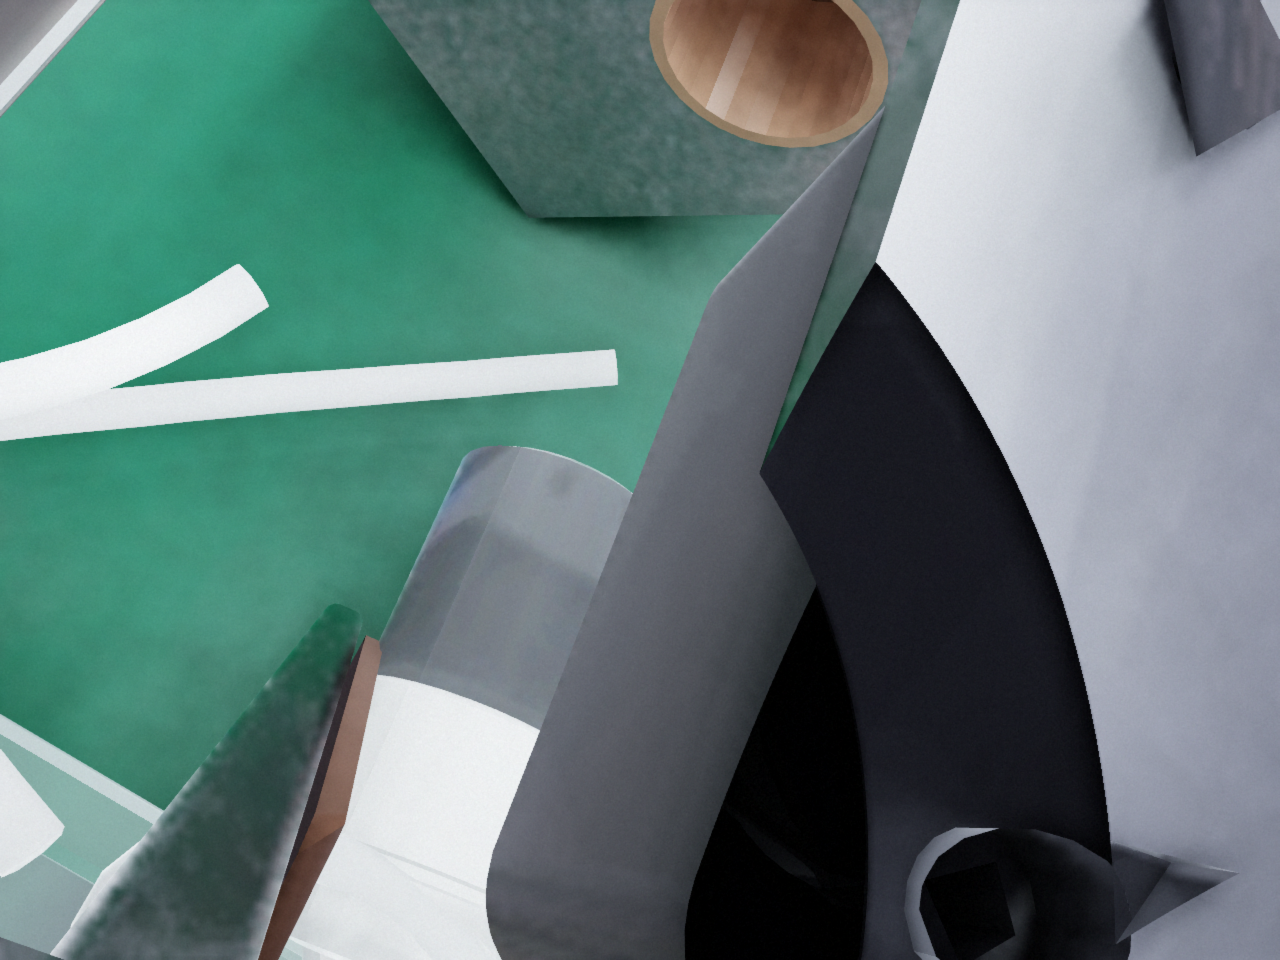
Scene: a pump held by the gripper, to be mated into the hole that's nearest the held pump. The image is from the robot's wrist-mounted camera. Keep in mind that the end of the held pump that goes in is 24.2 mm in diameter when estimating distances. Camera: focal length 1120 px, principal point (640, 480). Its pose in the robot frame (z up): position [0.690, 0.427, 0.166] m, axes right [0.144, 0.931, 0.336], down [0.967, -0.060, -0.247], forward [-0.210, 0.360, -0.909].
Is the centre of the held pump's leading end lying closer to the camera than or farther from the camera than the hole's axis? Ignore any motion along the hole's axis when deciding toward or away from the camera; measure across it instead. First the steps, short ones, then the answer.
Leading end at (567, 487), hole at (765, 60)
Gap along the axis ≈ 56.5 mm
Pushed straight in, it lands at (715, 113)
Its miss has a component of 67.9 px farther from the camera
Scale that way ≈ 5.43 px/mm
Offset = 67.9 / 5.43 = 12.5 mm
Answer: farther

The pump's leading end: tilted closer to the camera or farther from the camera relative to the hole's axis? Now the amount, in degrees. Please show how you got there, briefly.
If it were straight, the pump would be seen about 71° from end-on
It's seen about 67° from end-on
Its tail end leans 71 - 67 = 4° closer to the camera, so its leading end points farther from the camera
Answer: farther, 4°

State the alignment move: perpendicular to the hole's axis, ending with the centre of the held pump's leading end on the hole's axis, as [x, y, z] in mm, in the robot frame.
[0.6, 1.0, 12.9]

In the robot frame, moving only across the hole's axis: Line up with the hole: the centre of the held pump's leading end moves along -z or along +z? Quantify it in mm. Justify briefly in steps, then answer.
Move right ≈ 3.5 mm, along [0.48, 0.86, 0.18]
Move farther from the camera ≈ -12.5 mm, along [0.09, 0.16, -0.98]
z: 3.5 × 0.18 + -12.5 × -0.98 = 12.9 mm
Answer: +z, 12.9 mm

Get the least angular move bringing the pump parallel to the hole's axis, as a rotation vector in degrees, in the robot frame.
[2, 3, 1]

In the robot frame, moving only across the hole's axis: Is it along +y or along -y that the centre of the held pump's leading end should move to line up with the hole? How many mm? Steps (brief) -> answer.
Move right ≈ 3.5 mm, along [0.48, 0.86, 0.18]
Move farther from the camera ≈ -12.5 mm, along [0.09, 0.16, -0.98]
y: 3.5 × 0.86 + -12.5 × 0.16 = 1.0 mm
Answer: +y, 1.0 mm
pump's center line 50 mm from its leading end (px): (386, 931)
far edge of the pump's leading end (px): (556, 520)
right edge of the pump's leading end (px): (656, 523)
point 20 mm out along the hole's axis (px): (716, 188)
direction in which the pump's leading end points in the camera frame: [0.32, -0.85, 0.42]
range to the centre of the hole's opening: 14.7 cm
